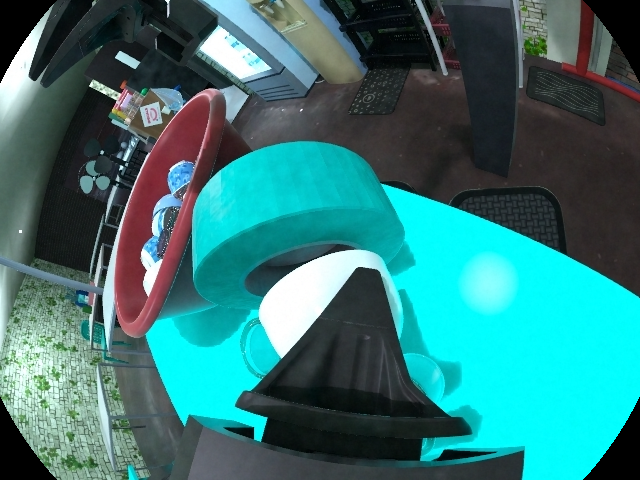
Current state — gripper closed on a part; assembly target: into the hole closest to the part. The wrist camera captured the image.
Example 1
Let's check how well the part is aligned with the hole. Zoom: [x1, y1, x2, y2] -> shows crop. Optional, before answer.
[170, 110, 480, 420]
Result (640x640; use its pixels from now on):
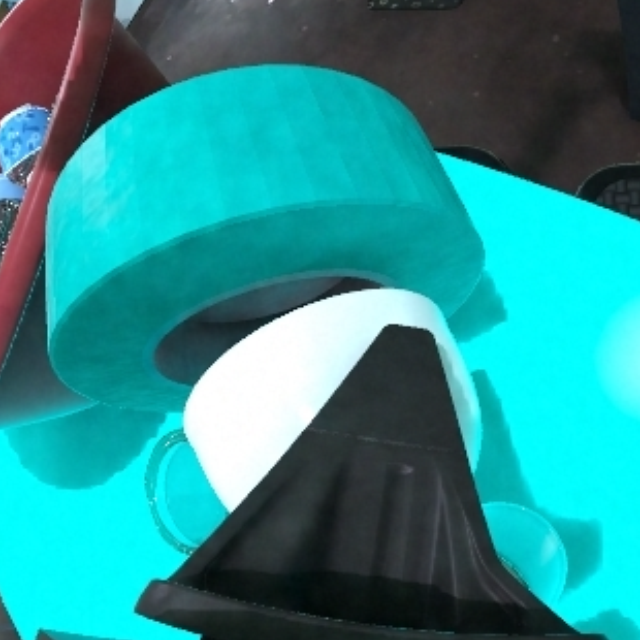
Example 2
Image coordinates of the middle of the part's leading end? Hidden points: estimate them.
(321, 388)
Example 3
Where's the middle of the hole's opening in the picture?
(277, 342)
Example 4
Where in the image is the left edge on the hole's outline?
(160, 374)
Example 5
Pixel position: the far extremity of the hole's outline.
(290, 376)
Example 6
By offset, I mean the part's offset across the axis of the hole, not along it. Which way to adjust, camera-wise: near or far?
Far.
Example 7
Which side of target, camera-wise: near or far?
Near.
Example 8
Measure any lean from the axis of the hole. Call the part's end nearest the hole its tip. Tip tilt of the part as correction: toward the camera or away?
As correction, the tip should be tilted 13° toward the camera.
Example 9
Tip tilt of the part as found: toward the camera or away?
As found, the tip is tilted 13° away from the camera.
